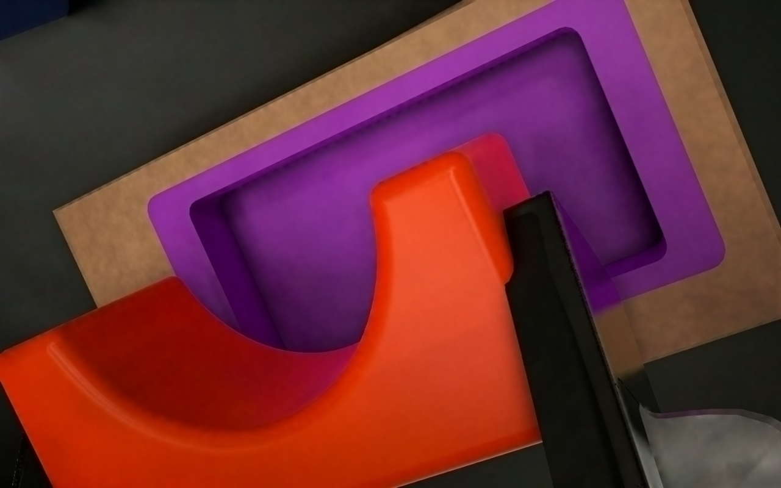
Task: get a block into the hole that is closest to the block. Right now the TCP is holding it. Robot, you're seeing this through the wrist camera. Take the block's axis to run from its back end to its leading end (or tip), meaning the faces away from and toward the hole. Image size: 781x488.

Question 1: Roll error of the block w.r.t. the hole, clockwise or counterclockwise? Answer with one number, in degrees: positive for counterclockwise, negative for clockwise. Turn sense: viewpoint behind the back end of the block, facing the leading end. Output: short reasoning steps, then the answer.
Across its leading end, its midline runs from (298, 218) to (386, 411)
Matched to the hole, that would run from (298, 218) to (386, 411)
So it's rolled about 0°
So: 0
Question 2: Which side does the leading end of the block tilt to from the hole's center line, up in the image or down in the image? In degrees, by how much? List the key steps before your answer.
Leading end at (342, 315)
20 mm back along its center line: (288, 364)
If it were straight, that would be at (287, 361)
The difference has a component of 2.4 px down in the image
At about 8.31 px/mm, that's 2.4 / 8.31 = 0.3 mm
Its back end leans asin(0.3 / 20) = 1° that way, so its leading end points up in the image
So: Up, 1°
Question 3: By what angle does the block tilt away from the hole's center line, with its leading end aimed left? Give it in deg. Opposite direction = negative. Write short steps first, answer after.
Leading end at (342, 315)
20 mm back along its center line: (288, 364)
If it were straight, that would be at (287, 361)
The difference has a component of 0.5 px right
At about 8.14 px/mm, that's 0.5 / 8.14 = 0.1 mm
Its back end leans asin(0.1 / 20) = 0° that way
So: 0
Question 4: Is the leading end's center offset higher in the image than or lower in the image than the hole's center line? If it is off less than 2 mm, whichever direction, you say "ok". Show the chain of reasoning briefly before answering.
Leading end at (342, 315), hole at (410, 229)
Gap along the axis ≈ 13.6 mm
Pushed straight in, it lands at (371, 292)
Its miss has a component of 65.5 px down in the image
Scale that way ≈ 6.46 px/mm
Offset = 65.5 / 6.46 = 10.1 mm
So: Lower
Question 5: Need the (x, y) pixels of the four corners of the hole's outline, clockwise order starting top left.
(184, 205), (574, 21), (672, 255), (274, 401)
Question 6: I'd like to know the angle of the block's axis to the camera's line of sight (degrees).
25°
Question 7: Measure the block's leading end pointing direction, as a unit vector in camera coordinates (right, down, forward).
[0.26, -0.20, 0.95]
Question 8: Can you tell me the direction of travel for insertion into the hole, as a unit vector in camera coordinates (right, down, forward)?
[0.26, -0.18, 0.95]
